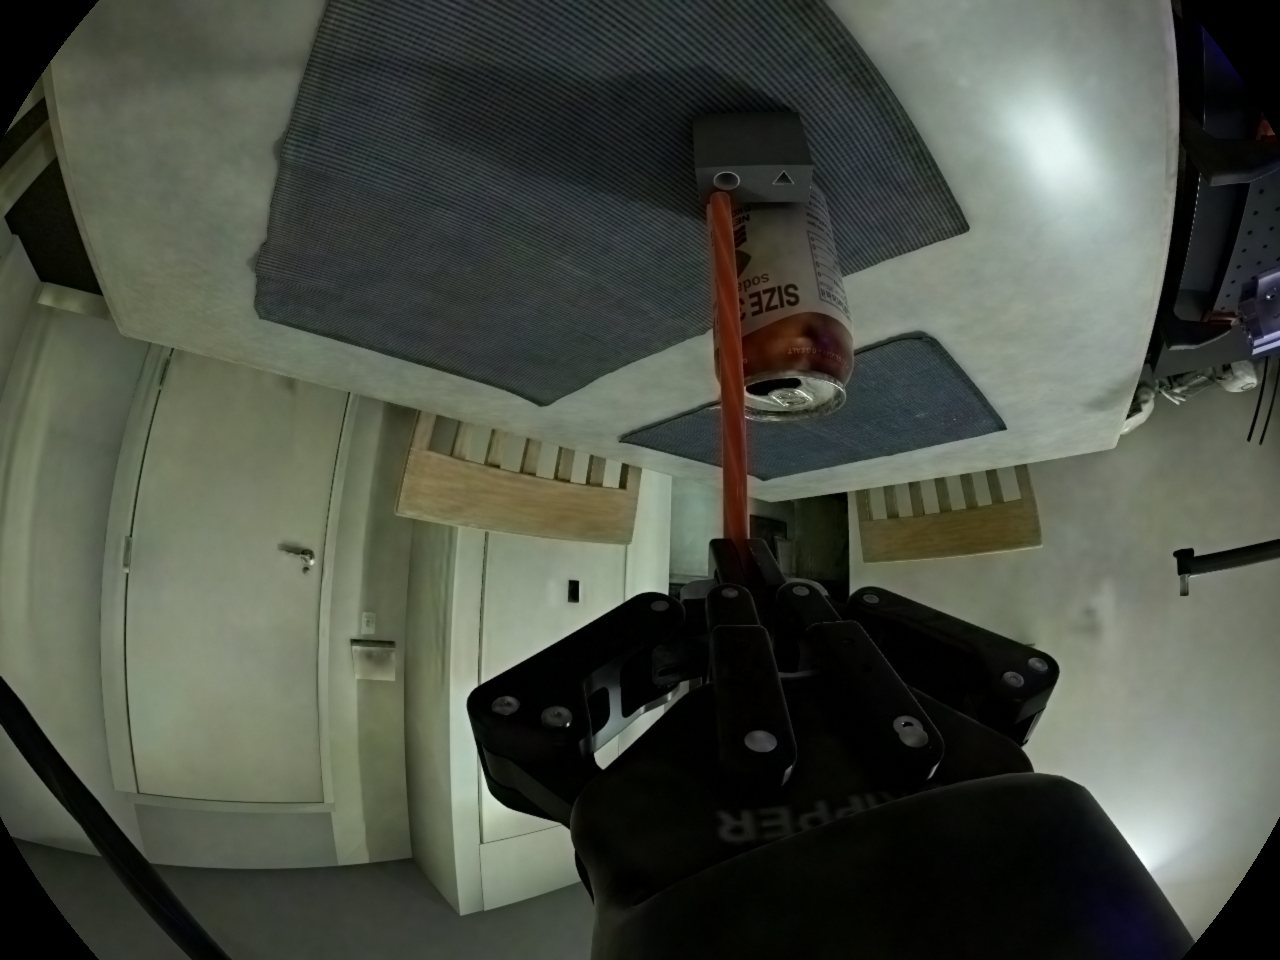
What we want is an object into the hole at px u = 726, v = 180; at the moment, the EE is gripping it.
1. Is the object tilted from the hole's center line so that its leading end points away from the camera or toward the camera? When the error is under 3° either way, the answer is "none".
toward
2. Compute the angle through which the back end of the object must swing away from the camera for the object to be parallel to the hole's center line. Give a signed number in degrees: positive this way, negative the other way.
-5
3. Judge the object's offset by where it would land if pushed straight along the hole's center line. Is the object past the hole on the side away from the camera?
Yes
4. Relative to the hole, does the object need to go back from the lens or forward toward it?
Forward toward the lens, 8.3 mm.
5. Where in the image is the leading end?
(719,197)
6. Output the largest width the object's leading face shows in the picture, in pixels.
20 px
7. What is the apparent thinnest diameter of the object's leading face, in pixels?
12 px
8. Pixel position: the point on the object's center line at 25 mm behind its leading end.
(723,241)
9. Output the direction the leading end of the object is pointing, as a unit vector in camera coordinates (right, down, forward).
[0.01, -0.99, 0.15]
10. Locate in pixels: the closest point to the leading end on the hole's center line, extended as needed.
(726,183)
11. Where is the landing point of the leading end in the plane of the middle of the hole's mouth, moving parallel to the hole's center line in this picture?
(719,194)
